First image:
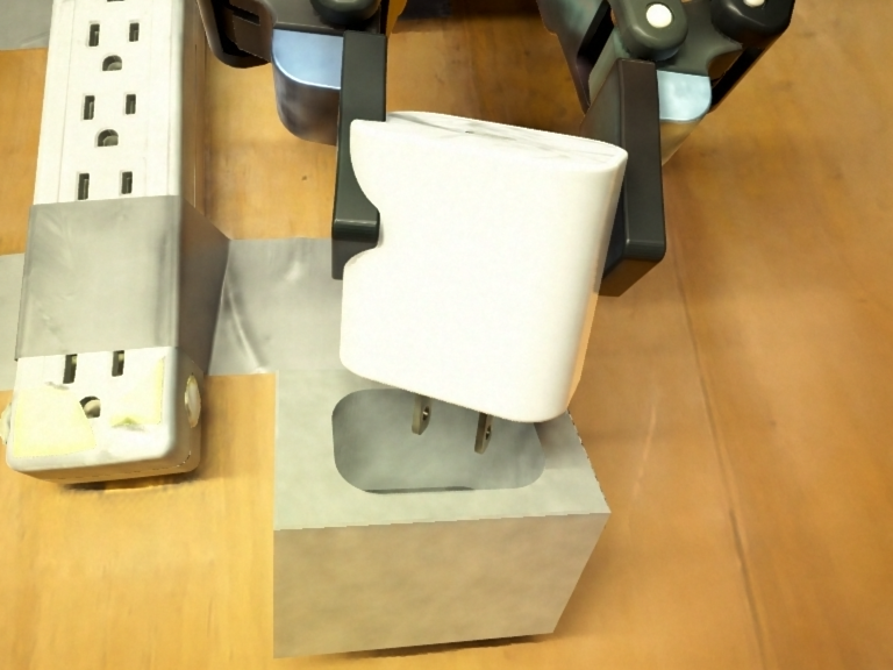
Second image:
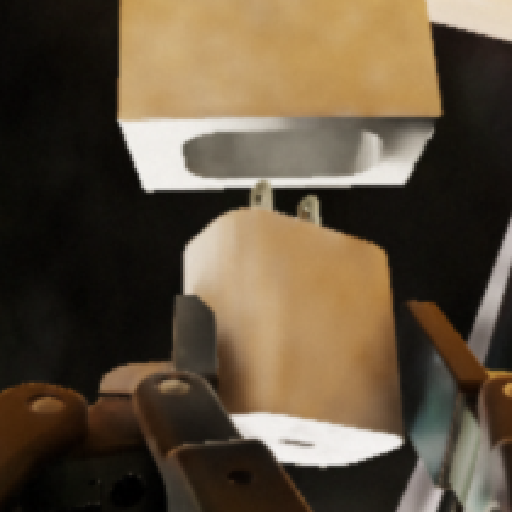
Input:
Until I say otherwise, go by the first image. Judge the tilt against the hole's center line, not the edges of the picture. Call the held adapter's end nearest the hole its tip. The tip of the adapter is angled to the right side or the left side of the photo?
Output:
It is angled to the right side.

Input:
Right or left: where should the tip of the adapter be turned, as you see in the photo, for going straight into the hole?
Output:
left

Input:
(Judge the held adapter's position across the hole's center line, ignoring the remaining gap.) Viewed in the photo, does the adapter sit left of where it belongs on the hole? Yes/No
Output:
No

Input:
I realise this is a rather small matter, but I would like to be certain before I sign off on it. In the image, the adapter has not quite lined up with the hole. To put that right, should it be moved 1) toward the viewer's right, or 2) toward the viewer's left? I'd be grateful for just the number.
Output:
2

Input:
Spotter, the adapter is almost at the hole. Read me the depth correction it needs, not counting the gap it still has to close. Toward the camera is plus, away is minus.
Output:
-5.9 mm

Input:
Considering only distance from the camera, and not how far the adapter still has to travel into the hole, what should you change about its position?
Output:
Move it farther from the camera

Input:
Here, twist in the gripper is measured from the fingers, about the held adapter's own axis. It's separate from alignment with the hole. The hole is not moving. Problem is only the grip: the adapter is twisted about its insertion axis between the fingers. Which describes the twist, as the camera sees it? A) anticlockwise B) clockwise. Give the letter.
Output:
B

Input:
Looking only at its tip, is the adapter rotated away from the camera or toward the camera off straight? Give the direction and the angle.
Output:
Toward the camera, 13°

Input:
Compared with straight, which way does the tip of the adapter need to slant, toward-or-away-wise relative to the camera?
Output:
Away from the camera

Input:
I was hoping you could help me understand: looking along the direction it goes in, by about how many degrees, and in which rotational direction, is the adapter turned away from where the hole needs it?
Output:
33° clockwise

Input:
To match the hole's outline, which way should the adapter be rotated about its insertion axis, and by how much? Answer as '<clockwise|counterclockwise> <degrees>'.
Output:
counterclockwise 33

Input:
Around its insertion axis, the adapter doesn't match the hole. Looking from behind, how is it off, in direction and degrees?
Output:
Clockwise by 33°
